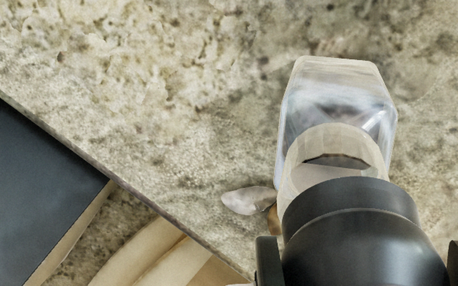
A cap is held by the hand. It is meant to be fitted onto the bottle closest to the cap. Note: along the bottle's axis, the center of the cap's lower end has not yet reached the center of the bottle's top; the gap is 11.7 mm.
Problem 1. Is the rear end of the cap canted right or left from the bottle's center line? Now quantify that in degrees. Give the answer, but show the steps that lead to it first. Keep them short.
Leading end at (348, 224)
20 mm back along its center line: (357, 271)
If it were straight, that would be at (351, 254)
The difference has a component of 5.5 px right
At about 3.2 px/mm, that's 5.5 / 3.2 = 1.7 mm
Its rear end leans asin(1.7 / 20) = 5° that way, so its leading end points left
=> 5° right
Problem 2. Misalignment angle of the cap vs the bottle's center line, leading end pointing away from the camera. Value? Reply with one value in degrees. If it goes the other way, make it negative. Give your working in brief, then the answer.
If it were straight, the cap would be seen about 28° from end-on
It's seen about 49° from end-on
Its rear end leans 49 - 28 = 21° away from the camera, so its leading end points toward the camera
=> -21
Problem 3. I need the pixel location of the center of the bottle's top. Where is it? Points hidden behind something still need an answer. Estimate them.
(334, 209)
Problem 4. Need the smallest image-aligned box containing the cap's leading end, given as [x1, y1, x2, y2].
[281, 175, 418, 266]
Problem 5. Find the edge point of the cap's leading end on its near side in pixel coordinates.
(349, 175)
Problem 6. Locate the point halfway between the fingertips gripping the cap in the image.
(357, 260)
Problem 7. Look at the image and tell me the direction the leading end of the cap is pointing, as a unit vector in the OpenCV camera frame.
[0.05, -0.63, 0.77]
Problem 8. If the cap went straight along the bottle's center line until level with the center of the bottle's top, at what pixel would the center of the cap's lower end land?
(347, 209)
